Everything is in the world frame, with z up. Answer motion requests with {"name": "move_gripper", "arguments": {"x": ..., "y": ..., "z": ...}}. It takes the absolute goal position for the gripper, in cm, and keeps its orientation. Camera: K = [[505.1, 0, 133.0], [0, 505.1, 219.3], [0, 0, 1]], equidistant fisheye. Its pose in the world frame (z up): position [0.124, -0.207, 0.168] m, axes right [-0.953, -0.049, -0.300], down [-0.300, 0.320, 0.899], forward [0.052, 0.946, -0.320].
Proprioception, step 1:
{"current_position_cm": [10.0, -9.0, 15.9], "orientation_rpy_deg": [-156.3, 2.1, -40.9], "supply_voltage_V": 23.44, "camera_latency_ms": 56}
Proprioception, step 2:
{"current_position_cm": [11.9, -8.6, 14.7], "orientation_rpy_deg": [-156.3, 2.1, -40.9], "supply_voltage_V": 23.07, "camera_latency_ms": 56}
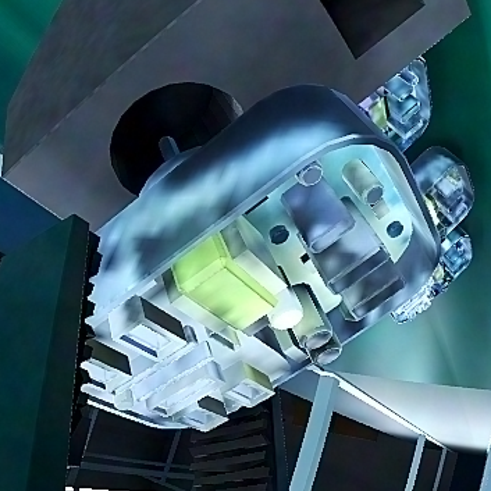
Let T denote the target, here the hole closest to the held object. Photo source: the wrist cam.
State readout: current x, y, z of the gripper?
[11.9, -8.6, 14.7]

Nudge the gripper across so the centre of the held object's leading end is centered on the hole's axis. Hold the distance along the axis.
{"name": "move_gripper", "arguments": {"x": 12.1, "y": -9.0, "z": 14.6}}
